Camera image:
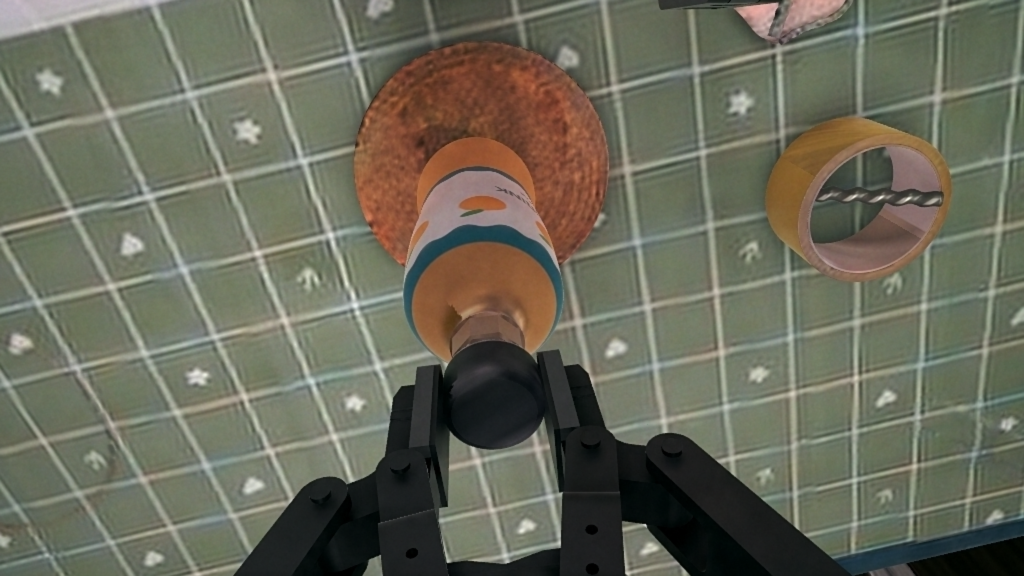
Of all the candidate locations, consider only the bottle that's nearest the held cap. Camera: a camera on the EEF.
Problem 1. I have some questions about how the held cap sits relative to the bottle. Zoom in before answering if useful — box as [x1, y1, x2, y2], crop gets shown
[410, 260, 590, 440]
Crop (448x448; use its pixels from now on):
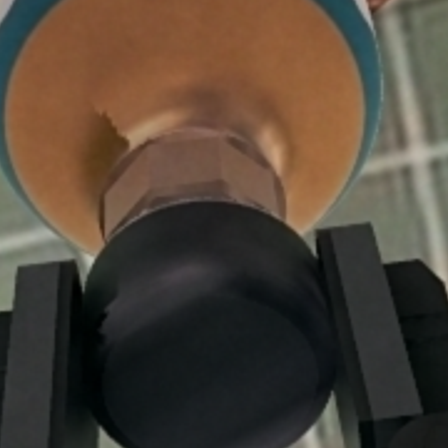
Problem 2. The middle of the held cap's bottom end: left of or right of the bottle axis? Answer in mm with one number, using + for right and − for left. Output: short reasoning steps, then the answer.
Leading end at (203, 291), bottle at (197, 259)
Gap along the axis ≈ 12.4 mm
Pushed straight on, it lands at (199, 239)
Its miss has a component of 4.0 px right
Scale that way ≈ 7.62 px/mm
Offset = 4.0 / 7.62 = 0.5 mm
Final answer: 0.5
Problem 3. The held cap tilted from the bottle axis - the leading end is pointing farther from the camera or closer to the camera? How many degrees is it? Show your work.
If it were straight, the held cap would be seen about 33° from end-on
It's seen about 37° from end-on
Its rear end leans 37 - 33 = 4° farther from the camera, so its leading end points closer to the camera
Final answer: 4° closer
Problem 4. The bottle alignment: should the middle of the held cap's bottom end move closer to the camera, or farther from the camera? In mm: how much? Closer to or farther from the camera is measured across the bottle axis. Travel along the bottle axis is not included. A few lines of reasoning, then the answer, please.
Leading end at (203, 291), bottle at (197, 259)
Gap along the axis ≈ 12.4 mm
Pushed straight on, it lands at (199, 239)
Its miss has a component of 19.7 px closer to the camera
Scale that way ≈ 6.52 px/mm
Offset = 19.7 / 6.52 = 3.0 mm
Final answer: 3.0 mm farther
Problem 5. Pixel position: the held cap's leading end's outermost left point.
(85, 300)
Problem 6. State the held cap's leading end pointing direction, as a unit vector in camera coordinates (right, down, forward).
[-0.07, -0.49, 0.87]
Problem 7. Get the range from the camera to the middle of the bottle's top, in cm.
22.1 cm
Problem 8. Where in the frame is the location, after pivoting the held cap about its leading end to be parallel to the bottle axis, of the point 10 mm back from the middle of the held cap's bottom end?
(207, 337)
